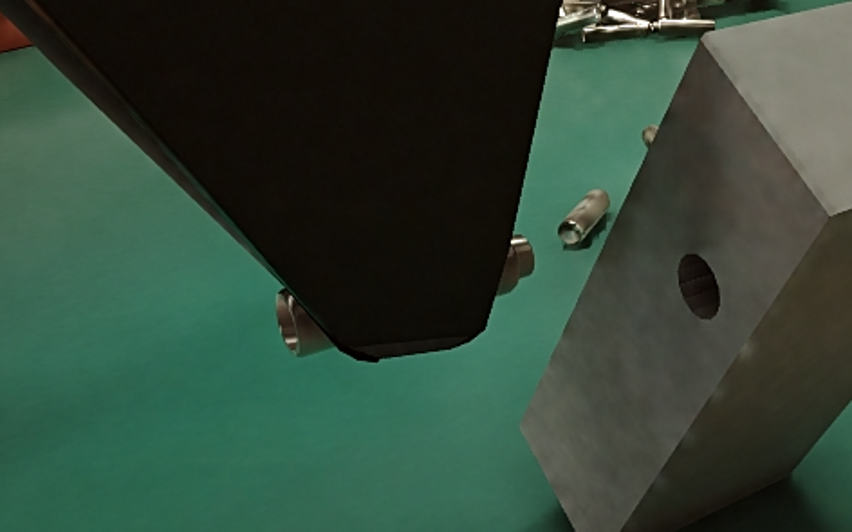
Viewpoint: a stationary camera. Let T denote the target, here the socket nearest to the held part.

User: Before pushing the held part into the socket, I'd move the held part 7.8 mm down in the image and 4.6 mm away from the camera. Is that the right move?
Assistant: Yes. It's already straight, so go ahead.
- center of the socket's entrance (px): (698, 286)
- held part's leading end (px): (526, 254)
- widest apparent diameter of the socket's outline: 69 px
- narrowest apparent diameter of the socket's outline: 37 px
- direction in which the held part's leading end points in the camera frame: [0.81, -0.22, 0.55]
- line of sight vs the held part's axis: 65.4°
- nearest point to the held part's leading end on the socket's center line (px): (531, 345)
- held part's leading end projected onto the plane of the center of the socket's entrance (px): (697, 201)
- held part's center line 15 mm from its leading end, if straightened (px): (362, 304)
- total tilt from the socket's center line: 1.3°
